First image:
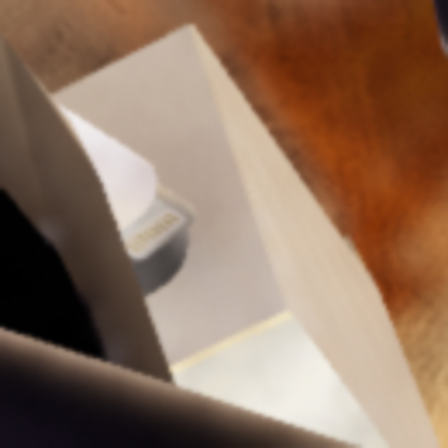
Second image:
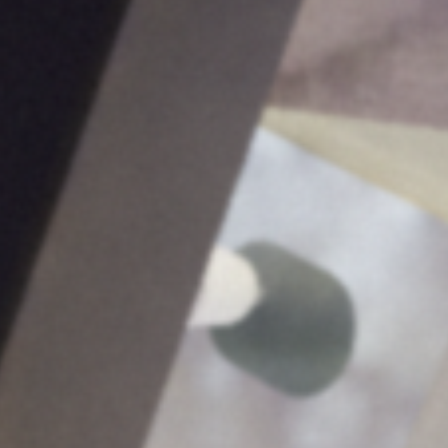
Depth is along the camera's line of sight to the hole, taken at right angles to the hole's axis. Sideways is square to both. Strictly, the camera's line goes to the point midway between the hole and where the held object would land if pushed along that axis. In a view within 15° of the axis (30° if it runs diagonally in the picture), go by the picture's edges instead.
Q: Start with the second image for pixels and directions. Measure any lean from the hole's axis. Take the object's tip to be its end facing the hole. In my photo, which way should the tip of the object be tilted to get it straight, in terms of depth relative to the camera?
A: Toward the camera
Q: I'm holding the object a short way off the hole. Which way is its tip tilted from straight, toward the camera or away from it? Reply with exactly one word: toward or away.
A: away
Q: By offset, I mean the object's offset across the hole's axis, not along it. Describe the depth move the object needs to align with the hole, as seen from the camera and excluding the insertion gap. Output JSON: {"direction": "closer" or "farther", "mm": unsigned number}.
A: {"direction": "closer", "mm": 4.1}
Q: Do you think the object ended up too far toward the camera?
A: No
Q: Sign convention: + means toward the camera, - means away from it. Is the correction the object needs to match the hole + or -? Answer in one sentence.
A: The correction is +.
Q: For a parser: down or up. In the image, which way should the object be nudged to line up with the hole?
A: down
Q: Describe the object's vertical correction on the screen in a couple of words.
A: Move it down
